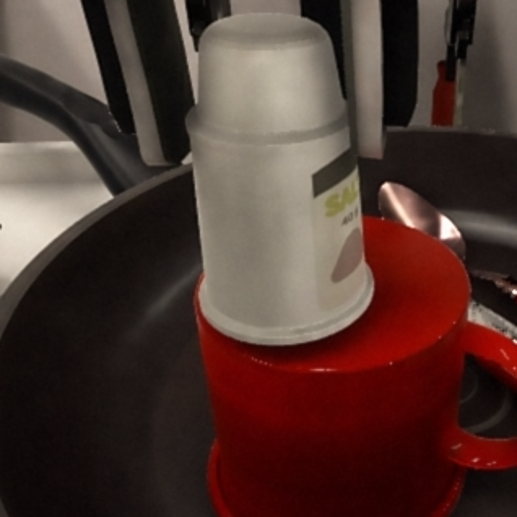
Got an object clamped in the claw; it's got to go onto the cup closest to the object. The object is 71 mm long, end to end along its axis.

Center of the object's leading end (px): (288, 290)
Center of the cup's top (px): (336, 278)
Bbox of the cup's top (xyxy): [194, 214, 470, 372]
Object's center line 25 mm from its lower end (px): (281, 210)
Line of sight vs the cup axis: 55.4°
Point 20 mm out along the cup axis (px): (334, 220)
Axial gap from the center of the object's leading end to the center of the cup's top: 5 mm
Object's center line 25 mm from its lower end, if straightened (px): (282, 210)
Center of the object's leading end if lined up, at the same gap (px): (335, 263)
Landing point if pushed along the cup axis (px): (290, 305)

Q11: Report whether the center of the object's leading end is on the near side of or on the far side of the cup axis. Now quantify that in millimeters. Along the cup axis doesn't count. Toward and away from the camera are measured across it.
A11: Near side, 12 mm

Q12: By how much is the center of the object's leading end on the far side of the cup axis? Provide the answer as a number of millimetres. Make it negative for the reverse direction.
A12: -12

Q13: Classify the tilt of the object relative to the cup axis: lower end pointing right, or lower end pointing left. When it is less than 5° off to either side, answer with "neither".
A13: neither
